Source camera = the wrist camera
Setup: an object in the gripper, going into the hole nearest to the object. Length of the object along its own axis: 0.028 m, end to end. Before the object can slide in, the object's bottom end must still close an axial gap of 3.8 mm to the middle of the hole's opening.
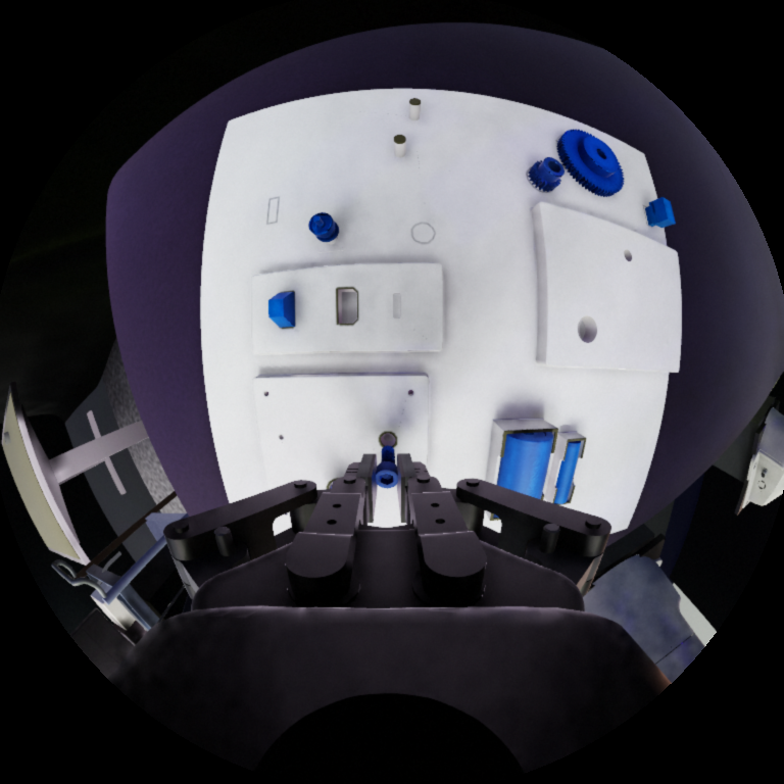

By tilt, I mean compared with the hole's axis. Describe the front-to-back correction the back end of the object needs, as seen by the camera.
Leaning toward the camera
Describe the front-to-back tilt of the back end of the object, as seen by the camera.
Leaning away from the camera
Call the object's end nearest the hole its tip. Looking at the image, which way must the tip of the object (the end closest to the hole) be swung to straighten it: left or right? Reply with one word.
right
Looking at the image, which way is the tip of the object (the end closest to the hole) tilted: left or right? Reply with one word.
left
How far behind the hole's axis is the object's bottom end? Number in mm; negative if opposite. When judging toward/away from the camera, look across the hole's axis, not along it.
5
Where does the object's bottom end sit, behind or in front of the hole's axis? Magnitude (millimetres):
Behind, 5 mm
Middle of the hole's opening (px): (388, 440)
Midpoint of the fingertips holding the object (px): (386, 475)
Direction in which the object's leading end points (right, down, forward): [0.01, -0.34, 0.94]
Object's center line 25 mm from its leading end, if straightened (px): (385, 470)
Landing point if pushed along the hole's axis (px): (388, 448)
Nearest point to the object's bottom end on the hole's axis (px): (388, 442)
